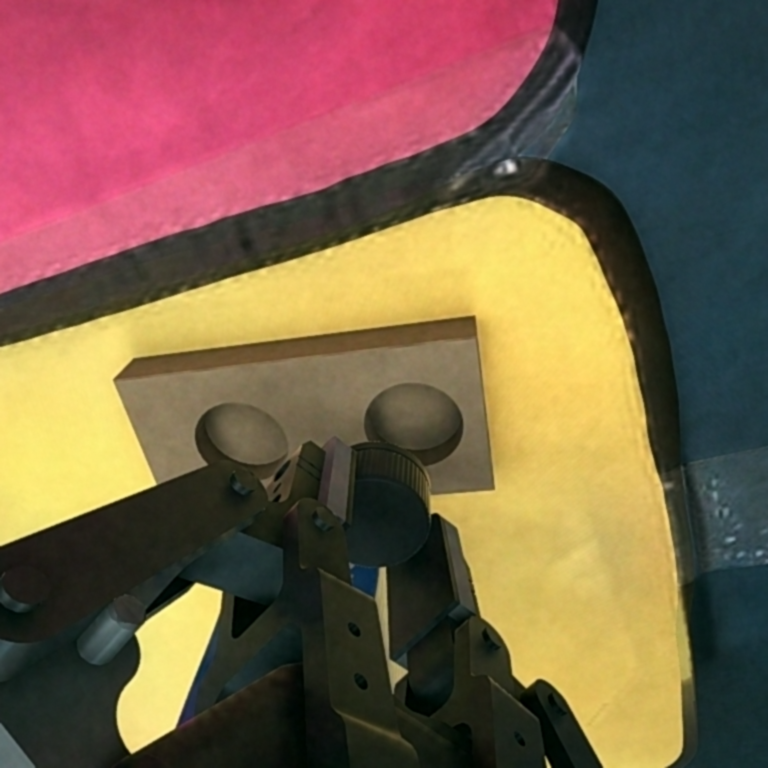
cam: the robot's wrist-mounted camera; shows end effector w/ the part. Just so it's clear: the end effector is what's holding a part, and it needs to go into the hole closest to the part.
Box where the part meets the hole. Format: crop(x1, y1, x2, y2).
crop(230, 340, 510, 620)
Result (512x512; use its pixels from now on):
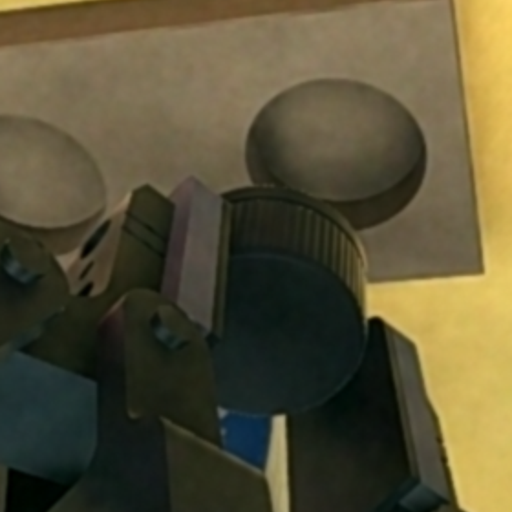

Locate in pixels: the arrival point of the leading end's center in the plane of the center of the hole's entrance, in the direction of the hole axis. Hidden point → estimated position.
[286, 154]

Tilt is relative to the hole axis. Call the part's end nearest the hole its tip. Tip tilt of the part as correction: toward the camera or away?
As correction, the tip should be tilted 3° toward the camera.

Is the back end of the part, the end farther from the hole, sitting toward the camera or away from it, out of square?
Toward the camera

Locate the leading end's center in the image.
[267, 268]

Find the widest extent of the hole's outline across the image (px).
182 px

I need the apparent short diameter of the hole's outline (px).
153 px

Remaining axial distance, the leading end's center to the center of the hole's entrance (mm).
32.6 mm

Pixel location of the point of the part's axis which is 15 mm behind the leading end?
[261, 329]

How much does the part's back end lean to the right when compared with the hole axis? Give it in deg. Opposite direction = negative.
2

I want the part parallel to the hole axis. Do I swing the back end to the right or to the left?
left

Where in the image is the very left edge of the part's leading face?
[170, 257]

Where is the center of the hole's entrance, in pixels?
[335, 158]

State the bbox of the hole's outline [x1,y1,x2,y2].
[245, 78, 427, 232]

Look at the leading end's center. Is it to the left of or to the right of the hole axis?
left

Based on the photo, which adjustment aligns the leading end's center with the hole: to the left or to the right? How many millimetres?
right, 8.7 mm

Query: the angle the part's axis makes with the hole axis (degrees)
3°
